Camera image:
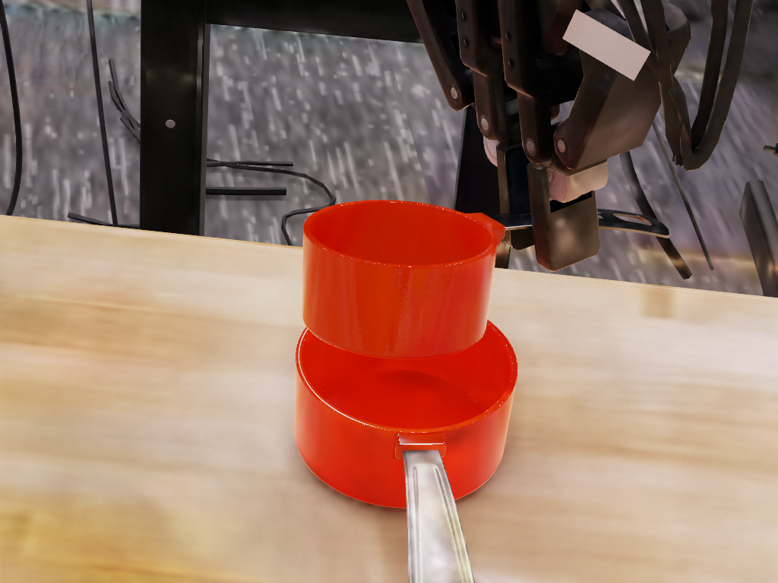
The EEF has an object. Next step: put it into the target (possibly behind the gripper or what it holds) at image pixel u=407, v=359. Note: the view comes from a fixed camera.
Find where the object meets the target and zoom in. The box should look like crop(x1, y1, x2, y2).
crop(200, 110, 640, 550)
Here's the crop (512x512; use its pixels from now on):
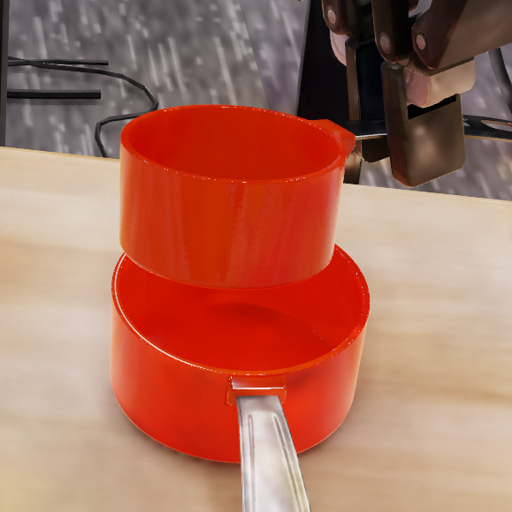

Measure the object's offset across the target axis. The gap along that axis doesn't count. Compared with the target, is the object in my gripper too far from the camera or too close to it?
It's too far from the camera.

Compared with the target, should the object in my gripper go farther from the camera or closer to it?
It should go closer to the camera.

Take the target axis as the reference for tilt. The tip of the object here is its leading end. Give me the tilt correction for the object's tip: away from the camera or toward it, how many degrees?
Away from the camera, 15.4°
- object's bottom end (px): (225, 249)
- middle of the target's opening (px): (241, 289)
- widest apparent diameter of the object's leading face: 212 px
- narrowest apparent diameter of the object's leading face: 81 px
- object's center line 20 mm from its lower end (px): (230, 183)
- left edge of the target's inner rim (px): (118, 277)
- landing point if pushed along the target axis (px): (222, 280)
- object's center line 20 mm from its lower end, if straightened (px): (231, 192)
